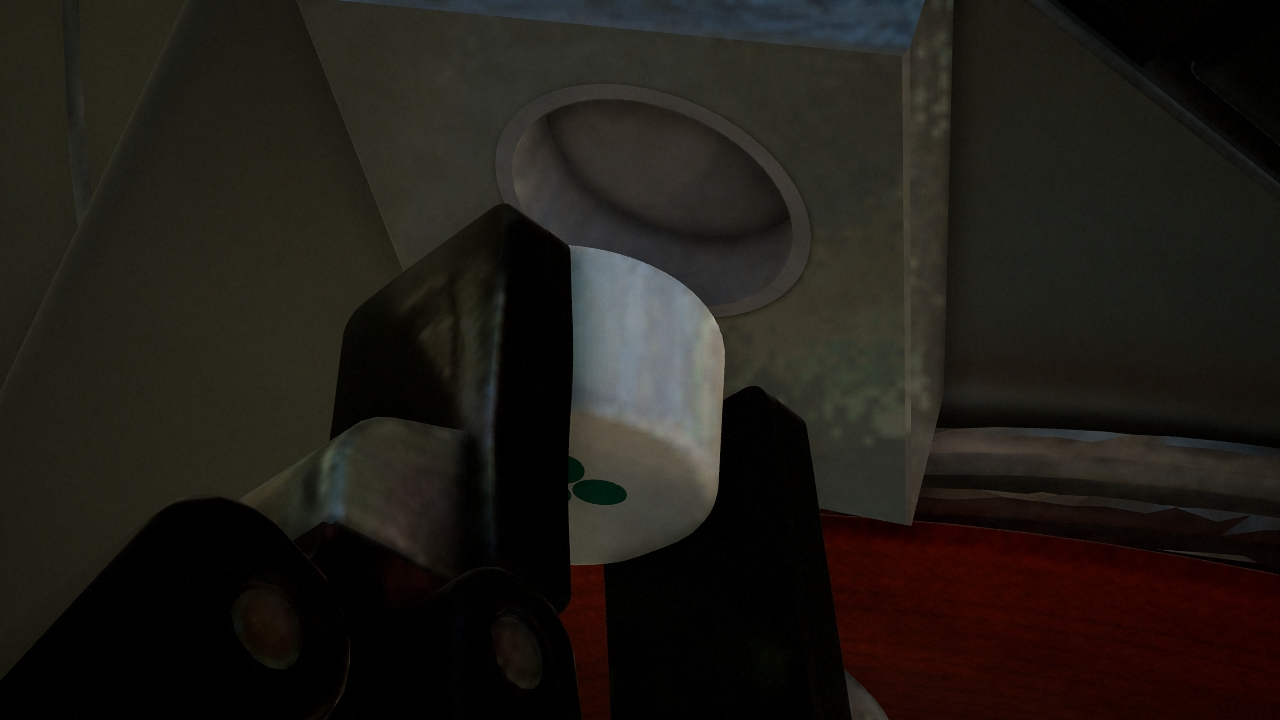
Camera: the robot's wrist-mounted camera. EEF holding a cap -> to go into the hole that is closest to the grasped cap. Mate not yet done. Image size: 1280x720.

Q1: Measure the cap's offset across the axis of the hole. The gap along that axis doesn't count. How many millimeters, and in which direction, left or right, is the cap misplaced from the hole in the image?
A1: 2 mm, left

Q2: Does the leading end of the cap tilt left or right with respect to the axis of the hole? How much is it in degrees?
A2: Left, 14 degrees

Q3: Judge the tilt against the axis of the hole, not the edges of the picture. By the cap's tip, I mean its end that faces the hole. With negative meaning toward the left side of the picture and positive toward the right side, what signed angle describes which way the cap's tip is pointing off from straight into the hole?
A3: -14°

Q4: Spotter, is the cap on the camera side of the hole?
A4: Yes
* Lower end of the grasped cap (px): (569, 338)
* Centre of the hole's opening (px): (649, 209)
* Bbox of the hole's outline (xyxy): [512, 99, 792, 306]
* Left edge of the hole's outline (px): (514, 151)
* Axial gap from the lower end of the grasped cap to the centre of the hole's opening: 20 mm
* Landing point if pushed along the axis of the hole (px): (634, 188)
